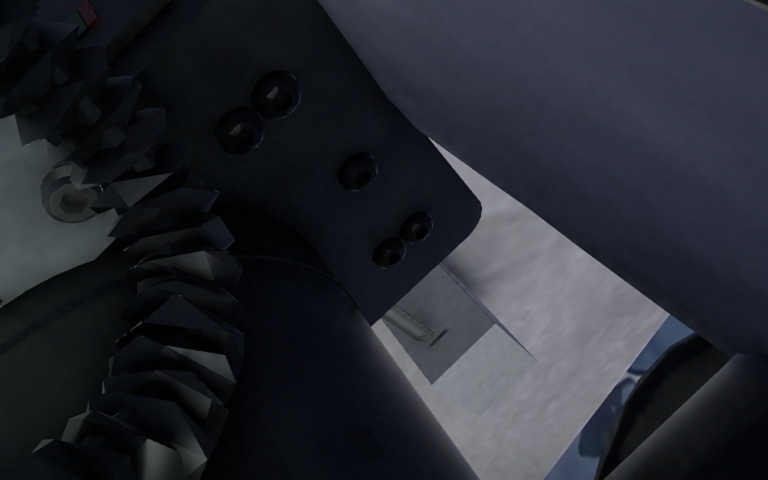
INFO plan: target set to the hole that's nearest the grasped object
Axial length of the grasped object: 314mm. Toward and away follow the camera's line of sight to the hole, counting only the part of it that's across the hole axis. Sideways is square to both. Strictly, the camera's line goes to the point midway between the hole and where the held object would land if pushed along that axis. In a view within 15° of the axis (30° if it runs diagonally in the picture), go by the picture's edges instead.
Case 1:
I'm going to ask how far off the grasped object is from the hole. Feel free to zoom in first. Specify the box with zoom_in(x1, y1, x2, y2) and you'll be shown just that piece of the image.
zoom_in(380, 280, 480, 380)
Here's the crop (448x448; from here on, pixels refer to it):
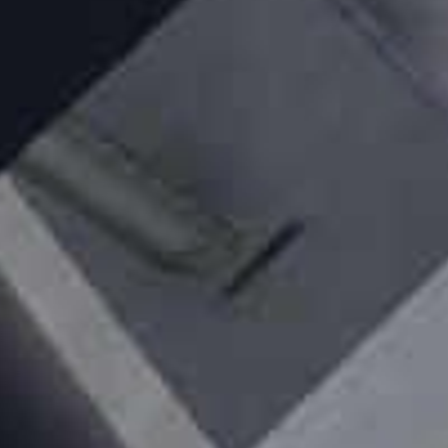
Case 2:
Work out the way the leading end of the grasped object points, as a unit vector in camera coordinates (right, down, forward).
[0.45, 0.40, 0.80]
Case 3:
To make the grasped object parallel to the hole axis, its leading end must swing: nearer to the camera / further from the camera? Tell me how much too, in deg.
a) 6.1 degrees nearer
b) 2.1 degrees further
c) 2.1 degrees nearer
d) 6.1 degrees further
a
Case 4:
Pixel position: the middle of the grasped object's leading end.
[217, 264]
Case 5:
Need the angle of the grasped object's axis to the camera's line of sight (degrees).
28.8 degrees
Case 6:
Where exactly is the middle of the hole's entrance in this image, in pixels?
[260, 258]
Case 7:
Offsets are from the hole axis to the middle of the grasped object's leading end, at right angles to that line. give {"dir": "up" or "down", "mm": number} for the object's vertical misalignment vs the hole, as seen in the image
{"dir": "down", "mm": 3.5}
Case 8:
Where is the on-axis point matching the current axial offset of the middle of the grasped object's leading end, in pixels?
[250, 251]
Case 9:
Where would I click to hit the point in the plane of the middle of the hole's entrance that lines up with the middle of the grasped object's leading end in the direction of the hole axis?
[227, 272]
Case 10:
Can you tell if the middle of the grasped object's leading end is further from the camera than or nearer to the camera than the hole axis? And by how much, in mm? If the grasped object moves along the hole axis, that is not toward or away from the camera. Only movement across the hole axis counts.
Further, 2.7 mm
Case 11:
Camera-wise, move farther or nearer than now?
Nearer
